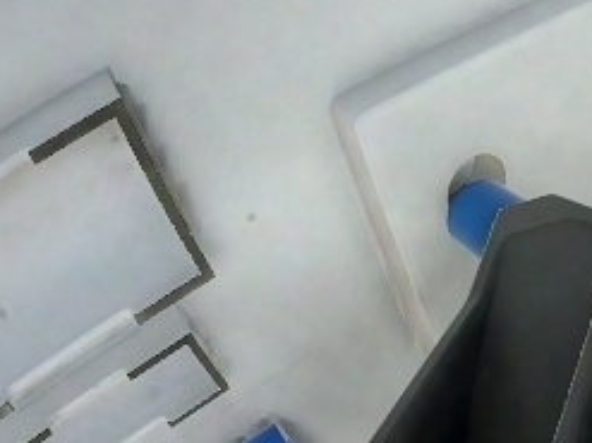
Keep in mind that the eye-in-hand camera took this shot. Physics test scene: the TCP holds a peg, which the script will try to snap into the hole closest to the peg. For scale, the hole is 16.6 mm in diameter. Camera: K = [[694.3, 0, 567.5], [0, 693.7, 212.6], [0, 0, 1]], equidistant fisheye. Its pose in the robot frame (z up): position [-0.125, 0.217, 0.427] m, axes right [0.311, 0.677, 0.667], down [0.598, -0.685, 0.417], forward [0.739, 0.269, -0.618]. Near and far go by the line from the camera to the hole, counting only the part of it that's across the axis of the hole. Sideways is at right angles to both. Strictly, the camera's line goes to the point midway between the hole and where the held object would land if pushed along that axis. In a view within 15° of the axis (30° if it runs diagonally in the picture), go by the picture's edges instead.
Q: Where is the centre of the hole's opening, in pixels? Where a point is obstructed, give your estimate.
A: (477, 187)
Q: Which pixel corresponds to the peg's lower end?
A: (478, 213)
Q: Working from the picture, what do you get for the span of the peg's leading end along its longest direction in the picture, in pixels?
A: 73 px
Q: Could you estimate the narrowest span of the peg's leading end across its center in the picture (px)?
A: 59 px
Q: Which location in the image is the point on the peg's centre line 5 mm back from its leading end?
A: (489, 221)
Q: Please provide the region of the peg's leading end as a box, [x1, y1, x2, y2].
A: [445, 178, 509, 247]
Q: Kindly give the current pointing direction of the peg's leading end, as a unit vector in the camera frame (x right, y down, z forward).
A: [-0.57, -0.33, 0.75]
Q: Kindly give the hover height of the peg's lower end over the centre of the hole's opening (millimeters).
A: 11 mm
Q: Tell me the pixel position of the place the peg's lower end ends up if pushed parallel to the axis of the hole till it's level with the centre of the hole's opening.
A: (451, 194)
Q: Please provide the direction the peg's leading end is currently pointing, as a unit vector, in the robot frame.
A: [0.18, 0.04, -0.98]
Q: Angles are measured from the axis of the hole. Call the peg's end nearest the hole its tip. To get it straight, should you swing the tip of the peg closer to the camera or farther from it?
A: closer
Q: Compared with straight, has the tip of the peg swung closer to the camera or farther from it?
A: farther
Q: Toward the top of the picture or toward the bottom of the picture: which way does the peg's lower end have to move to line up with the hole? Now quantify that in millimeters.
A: Up, 5 mm
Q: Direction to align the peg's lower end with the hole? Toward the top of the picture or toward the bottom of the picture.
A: Up
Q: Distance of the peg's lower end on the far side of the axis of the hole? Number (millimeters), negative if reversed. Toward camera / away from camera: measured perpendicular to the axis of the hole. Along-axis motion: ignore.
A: -6
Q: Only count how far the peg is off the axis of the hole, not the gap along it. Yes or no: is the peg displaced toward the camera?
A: Yes
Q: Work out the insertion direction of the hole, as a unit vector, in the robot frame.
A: [0.00, 0.00, -1.00]
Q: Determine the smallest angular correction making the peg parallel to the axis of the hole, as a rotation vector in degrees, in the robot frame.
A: [-2, 11, 0]
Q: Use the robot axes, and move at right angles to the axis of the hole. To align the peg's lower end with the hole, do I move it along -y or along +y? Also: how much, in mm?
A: +y, 6 mm
